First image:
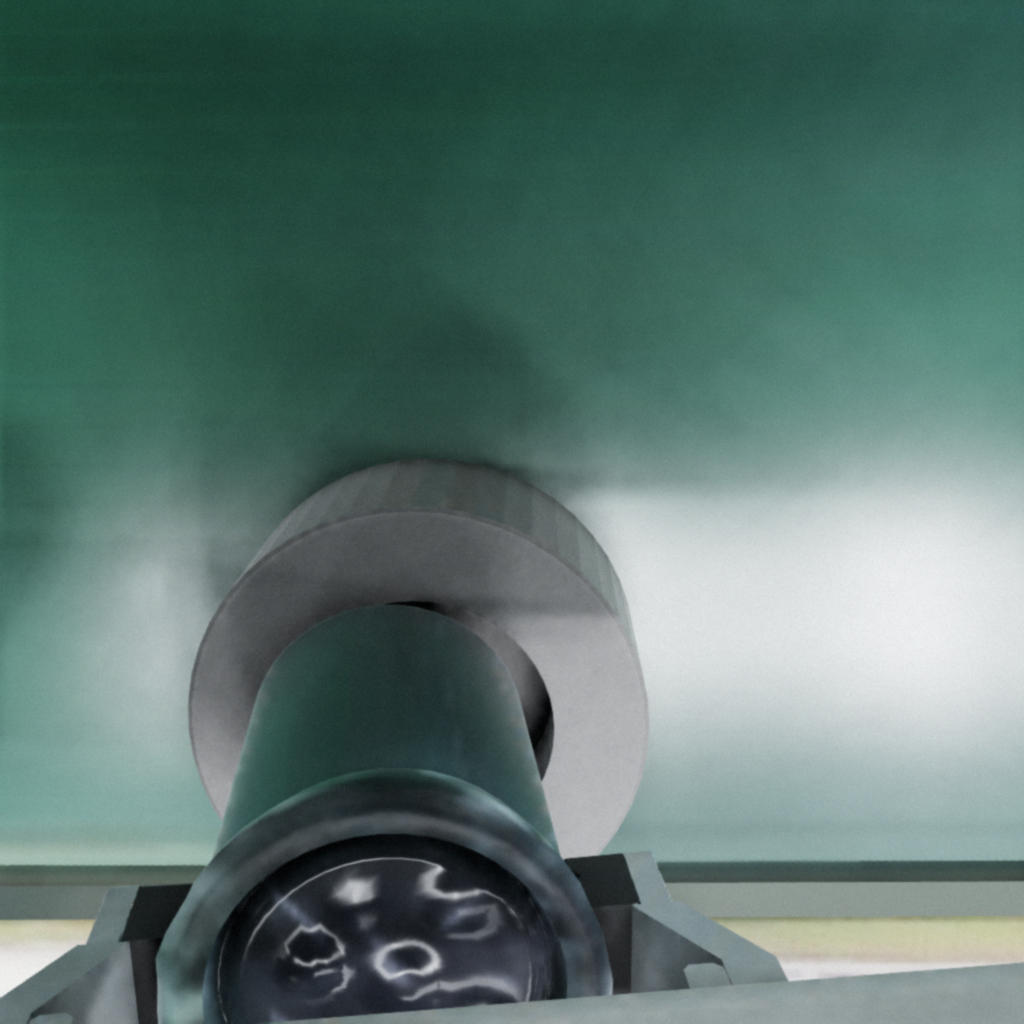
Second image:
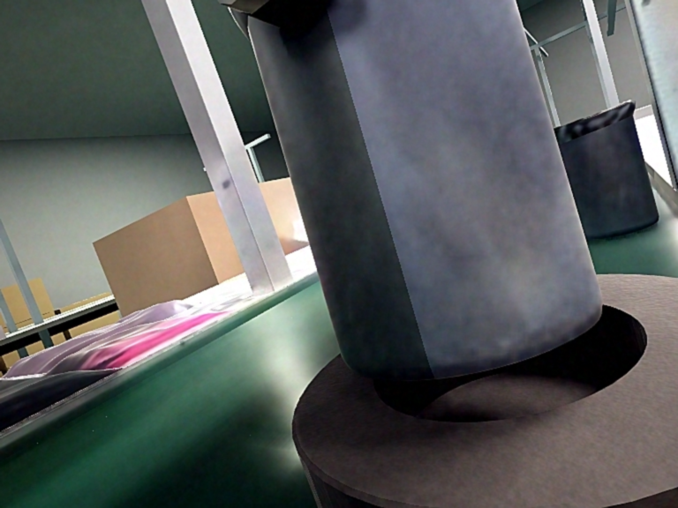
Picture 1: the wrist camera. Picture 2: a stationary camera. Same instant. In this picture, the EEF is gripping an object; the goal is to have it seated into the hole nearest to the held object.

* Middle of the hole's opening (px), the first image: (417, 729)
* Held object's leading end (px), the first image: (388, 725)
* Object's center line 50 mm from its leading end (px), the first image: (388, 839)
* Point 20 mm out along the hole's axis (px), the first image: (408, 771)
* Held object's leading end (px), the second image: (465, 336)
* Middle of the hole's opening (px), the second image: (493, 347)
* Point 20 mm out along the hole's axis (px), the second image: (470, 272)
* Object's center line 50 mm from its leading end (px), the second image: (407, 137)
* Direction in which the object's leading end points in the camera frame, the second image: [0.28, 0.96, -0.01]
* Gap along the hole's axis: 6.1 mm
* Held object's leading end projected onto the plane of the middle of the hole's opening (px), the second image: (472, 359)
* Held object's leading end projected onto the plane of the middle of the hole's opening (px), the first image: (391, 714)
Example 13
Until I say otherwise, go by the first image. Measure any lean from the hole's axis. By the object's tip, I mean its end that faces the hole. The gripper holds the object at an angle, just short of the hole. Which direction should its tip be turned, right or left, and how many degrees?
Right, 6.2 degrees
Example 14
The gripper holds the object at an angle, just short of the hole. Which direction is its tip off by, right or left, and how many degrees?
Left, 6.2 degrees
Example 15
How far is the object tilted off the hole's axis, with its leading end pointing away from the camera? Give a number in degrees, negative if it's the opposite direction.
2.9
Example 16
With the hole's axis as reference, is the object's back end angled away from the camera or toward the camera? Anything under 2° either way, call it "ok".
Toward
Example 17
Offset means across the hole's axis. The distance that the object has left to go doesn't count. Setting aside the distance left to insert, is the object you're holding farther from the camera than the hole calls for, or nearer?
Nearer
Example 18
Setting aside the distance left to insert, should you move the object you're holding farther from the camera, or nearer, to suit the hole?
Farther
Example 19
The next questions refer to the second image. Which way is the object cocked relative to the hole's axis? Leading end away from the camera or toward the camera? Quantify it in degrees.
Toward, 6.7°
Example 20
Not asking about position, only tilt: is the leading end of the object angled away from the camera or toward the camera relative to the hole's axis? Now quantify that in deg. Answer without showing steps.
Toward, 6.7°
